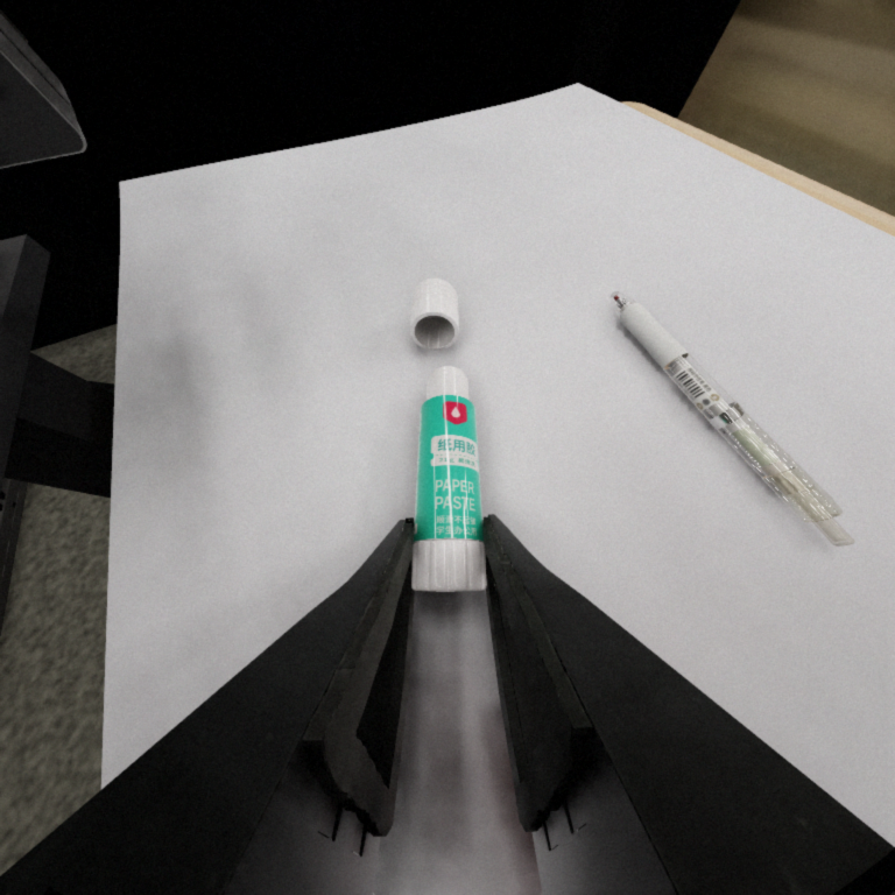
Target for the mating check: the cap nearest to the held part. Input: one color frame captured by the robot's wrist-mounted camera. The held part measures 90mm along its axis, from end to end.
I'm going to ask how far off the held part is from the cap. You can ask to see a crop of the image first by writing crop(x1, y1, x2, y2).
crop(290, 280, 580, 570)
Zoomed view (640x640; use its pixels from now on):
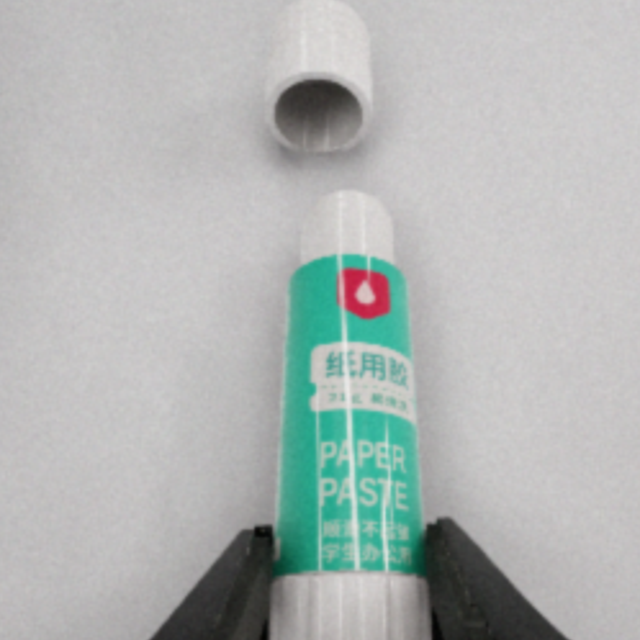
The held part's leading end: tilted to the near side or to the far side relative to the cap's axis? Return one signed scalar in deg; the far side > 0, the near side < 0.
3
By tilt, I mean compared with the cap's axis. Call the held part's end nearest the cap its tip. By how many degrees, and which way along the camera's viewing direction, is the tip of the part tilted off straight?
3° away from the camera
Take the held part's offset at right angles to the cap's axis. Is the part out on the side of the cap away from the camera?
Yes
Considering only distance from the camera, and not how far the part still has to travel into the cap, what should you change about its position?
Move it closer to the camera
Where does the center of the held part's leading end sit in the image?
(347, 218)
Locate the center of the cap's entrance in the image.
(318, 117)
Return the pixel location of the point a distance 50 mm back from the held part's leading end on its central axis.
(348, 433)
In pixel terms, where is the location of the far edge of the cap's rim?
(319, 151)
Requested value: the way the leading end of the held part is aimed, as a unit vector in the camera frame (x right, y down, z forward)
[-0.01, -0.89, 0.45]
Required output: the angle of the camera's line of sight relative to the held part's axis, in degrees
49°
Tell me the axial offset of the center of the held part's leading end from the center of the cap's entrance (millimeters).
28 mm
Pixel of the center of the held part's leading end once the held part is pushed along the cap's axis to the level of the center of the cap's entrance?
(346, 124)
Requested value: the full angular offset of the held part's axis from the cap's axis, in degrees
3°
